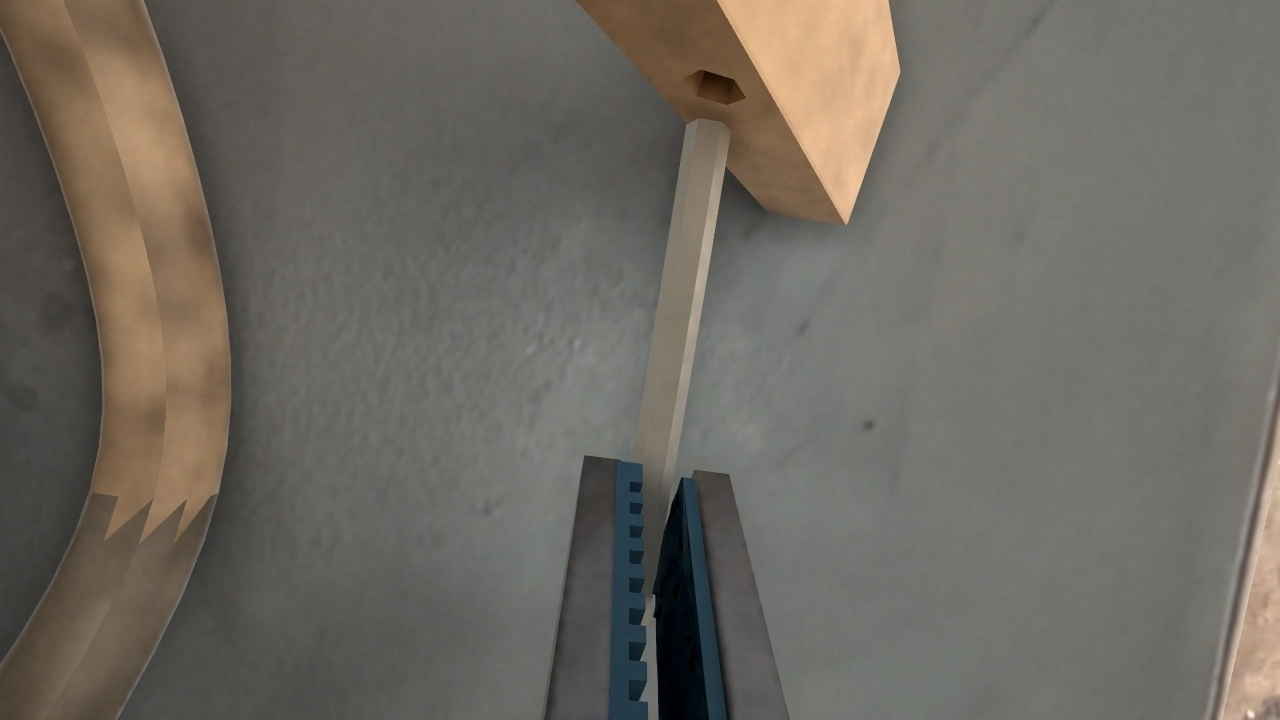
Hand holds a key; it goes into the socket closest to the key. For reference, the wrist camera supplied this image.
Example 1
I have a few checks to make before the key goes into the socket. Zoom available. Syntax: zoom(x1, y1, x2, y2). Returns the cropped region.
zoom(510, 10, 800, 300)
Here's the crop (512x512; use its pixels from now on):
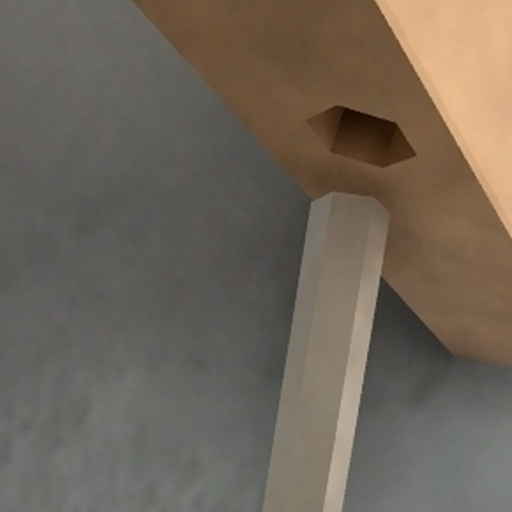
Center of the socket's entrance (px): (361, 138)
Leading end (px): (350, 207)
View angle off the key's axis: 70°
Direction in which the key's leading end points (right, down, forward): [0.15, -0.99, -0.08]
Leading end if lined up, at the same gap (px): (353, 161)
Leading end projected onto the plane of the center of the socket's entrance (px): (357, 186)

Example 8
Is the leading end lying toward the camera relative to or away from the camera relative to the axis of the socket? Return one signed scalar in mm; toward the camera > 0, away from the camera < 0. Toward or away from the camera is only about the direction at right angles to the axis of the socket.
-9.1

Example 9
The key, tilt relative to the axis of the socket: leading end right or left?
Left

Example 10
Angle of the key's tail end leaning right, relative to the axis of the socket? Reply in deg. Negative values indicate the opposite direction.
9
